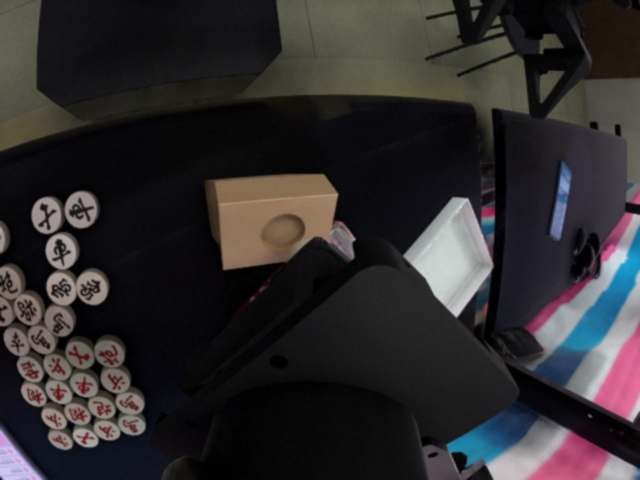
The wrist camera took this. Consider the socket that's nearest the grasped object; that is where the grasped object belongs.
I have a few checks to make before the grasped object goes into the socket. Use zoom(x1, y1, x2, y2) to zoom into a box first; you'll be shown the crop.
zoom(230, 170, 360, 300)
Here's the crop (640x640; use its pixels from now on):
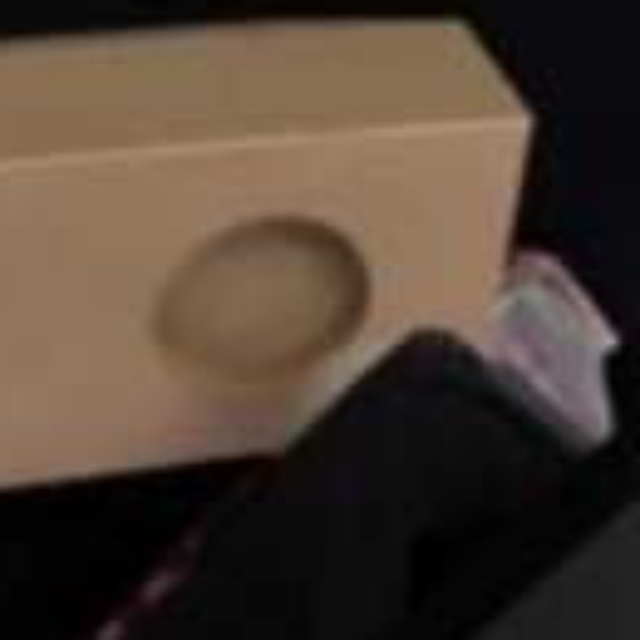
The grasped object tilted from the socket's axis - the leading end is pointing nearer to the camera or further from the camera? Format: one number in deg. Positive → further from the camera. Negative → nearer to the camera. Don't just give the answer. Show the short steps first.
If it were straight, the grasped object would be seen about 48° from end-on
It's seen about 38° from end-on
Its back end leans 48 - 38 = 10° nearer to the camera, so its leading end points further from the camera
Answer: 10
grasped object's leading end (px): [393, 431]
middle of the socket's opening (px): [261, 311]
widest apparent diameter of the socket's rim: 230 px
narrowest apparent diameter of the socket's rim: 172 px
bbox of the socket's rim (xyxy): [148, 216, 371, 399]
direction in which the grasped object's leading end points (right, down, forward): [-0.18, -0.55, 0.81]
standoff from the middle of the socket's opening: 26.4 mm
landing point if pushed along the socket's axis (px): [323, 285]
